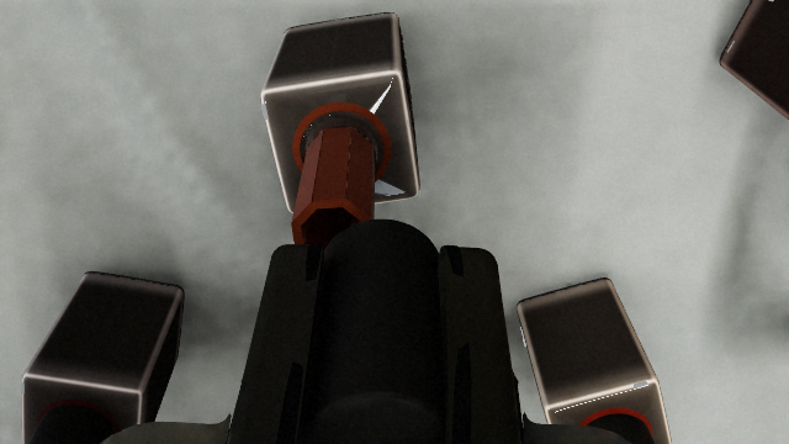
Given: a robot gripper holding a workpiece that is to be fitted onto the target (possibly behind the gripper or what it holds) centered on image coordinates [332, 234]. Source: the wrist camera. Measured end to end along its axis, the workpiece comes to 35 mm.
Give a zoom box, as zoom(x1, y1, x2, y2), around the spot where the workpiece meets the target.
zoom(200, 64, 580, 444)
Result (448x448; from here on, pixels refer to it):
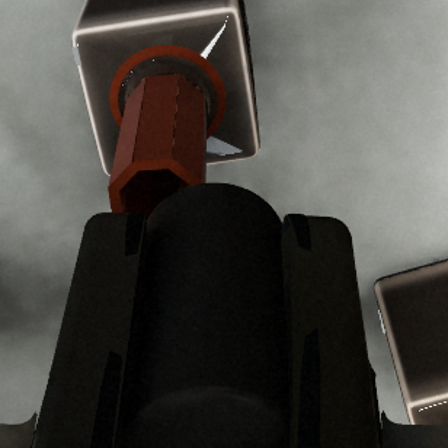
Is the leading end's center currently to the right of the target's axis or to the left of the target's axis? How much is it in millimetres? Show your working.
Leading end at (214, 244), target at (156, 201)
Gap along the axis ≈ 10.1 mm
Pushed straight on, it lands at (214, 201)
Its miss has a component of 57.3 px to the right
Scale that way ≈ 7.88 px/mm
Offset = 57.3 / 7.88 = 7.3 mm
Answer: Right, 7.3 mm
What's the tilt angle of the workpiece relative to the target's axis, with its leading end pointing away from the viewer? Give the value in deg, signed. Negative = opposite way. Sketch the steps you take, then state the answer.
Leading end at (214, 244)
30 mm back along its center line: (212, 425)
If it were straight, that would be at (214, 422)
The difference has a component of 3.2 px away from the viewer
At about 8.49 px/mm, that's 3.2 / 8.49 = 0.4 mm
Its tail end leans asin(0.4 / 30) = 1° that way, so its leading end points toward the viewer
Answer: -1
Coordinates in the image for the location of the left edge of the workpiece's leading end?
(142, 240)
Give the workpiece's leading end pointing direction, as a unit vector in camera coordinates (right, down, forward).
[-0.01, -0.49, 0.87]
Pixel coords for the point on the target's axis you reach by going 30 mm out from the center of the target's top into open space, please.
(140, 350)
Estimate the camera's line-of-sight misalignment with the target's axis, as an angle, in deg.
30°
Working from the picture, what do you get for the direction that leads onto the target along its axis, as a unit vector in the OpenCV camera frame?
[-0.02, -0.48, 0.88]
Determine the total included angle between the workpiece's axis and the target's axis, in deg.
1°
